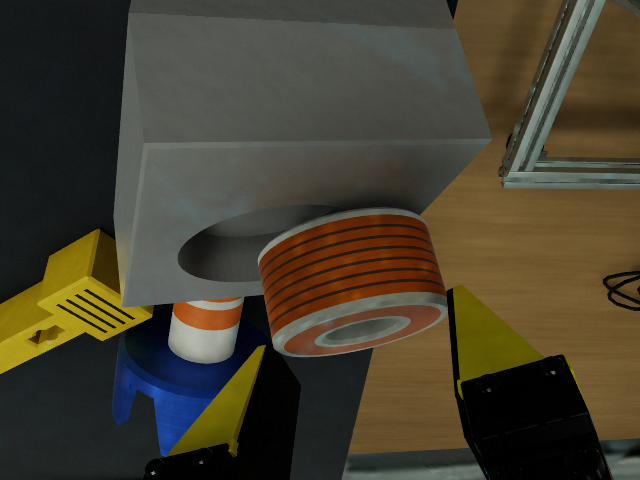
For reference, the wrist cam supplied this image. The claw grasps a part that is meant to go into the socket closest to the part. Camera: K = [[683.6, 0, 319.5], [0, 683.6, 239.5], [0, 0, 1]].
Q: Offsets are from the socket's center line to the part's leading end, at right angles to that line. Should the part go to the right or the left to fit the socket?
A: It should go to the left.

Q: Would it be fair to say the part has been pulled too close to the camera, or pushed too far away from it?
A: pushed
